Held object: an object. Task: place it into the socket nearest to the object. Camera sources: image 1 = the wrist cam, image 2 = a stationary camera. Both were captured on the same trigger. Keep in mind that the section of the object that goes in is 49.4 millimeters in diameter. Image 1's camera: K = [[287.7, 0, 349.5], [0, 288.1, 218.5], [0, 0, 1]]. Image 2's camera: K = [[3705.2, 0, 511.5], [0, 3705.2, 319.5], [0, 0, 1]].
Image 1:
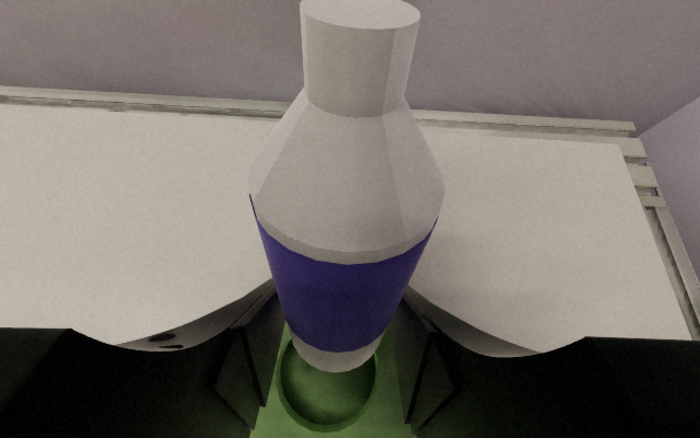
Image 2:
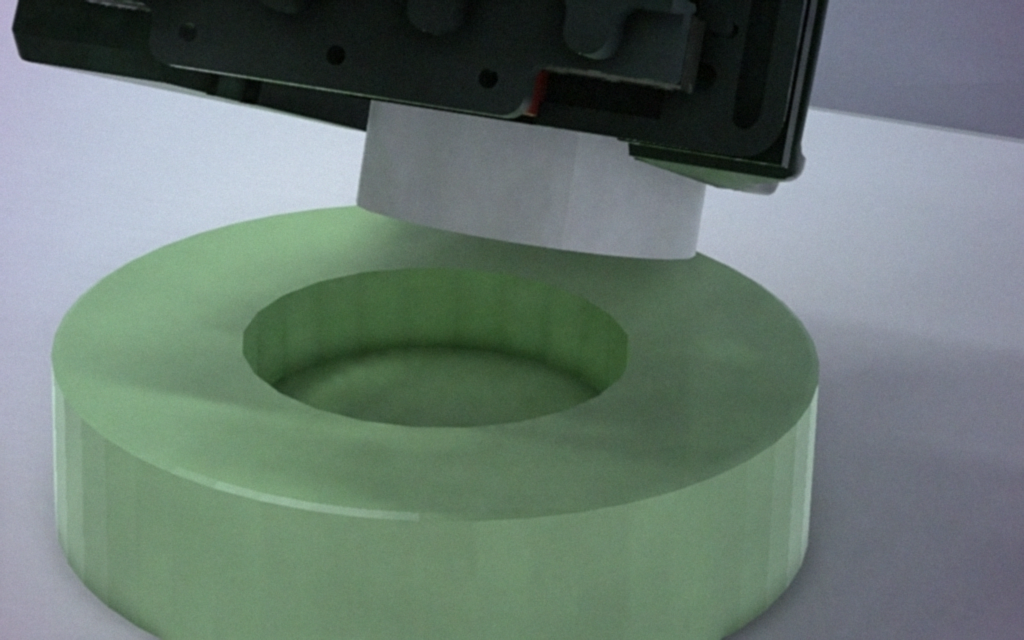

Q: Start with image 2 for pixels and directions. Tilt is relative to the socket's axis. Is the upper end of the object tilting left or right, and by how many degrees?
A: Right, 7.1 degrees

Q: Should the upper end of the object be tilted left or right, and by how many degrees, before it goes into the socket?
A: Left, 7.1 degrees

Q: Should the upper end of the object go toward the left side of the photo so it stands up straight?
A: Yes

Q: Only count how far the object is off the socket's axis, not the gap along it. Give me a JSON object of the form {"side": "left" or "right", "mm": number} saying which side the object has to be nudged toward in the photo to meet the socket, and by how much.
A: {"side": "left", "mm": 12}

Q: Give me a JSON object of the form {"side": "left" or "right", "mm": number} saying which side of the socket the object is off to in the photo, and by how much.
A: {"side": "right", "mm": 12}

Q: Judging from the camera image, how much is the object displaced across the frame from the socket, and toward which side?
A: 12 mm toward the right

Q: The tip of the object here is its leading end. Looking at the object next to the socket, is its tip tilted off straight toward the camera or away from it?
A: Its tip is tilted off toward the camera.

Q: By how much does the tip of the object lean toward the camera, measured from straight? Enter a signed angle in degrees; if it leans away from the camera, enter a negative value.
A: 17.3°

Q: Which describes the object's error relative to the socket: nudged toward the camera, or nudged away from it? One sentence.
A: It's nudged away from the camera.

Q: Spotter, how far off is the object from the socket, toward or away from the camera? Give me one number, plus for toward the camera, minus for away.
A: -22 mm
